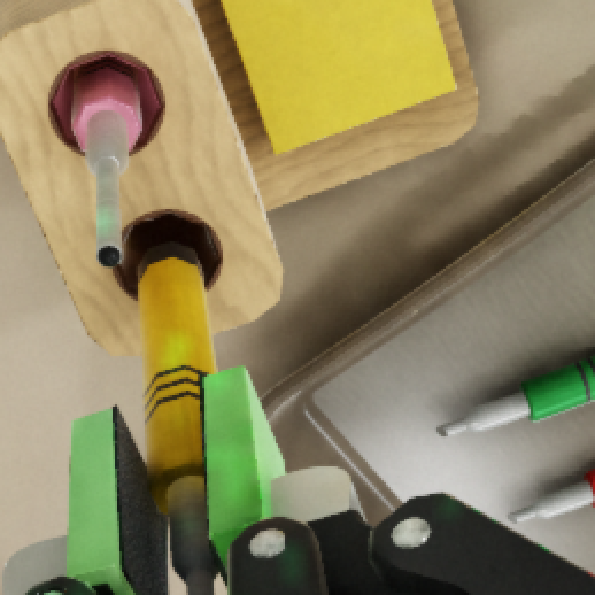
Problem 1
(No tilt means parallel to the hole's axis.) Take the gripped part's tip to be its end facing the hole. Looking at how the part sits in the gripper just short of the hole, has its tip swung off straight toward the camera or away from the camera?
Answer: Its tip has swung 2.4° toward the camera.
